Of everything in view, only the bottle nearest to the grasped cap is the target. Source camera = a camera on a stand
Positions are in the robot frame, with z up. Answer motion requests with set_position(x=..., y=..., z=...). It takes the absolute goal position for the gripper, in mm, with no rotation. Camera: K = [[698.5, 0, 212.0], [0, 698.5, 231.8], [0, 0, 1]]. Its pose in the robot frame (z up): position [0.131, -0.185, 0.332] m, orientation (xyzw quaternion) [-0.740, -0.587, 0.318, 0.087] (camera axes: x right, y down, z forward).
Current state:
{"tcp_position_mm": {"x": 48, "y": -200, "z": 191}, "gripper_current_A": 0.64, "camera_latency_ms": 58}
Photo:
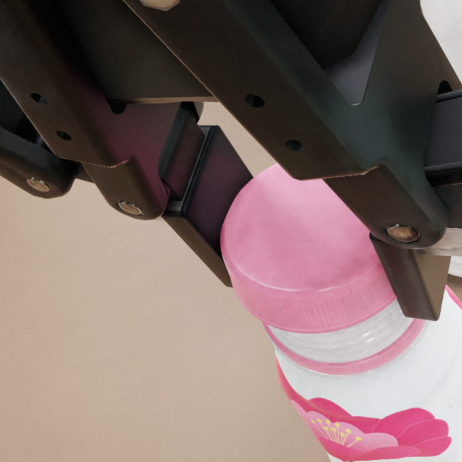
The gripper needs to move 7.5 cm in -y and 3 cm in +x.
set_position(x=78, y=-275, z=191)

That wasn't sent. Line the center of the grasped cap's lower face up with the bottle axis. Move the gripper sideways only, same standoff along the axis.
set_position(x=48, y=-200, z=191)
